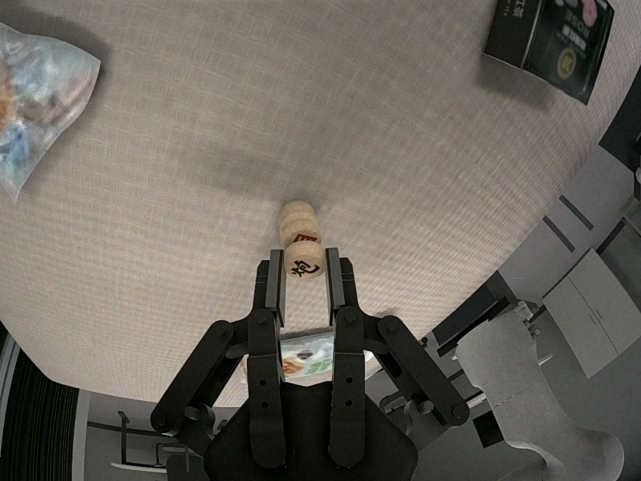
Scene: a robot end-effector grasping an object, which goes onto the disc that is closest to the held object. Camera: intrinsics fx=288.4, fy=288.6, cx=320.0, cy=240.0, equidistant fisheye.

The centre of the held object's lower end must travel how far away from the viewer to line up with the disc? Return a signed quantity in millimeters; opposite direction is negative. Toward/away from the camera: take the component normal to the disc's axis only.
0

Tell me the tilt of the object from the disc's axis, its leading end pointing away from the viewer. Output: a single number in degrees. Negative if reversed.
-1.0
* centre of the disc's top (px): [302, 244]
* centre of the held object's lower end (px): [305, 253]
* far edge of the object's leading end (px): [308, 265]
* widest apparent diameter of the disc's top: 39 px
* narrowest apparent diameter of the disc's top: 27 px
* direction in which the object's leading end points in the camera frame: [-0.05, -0.73, 0.69]
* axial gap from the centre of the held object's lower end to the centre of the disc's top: 7 mm
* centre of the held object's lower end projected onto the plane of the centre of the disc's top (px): [302, 244]
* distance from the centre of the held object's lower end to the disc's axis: 0 mm
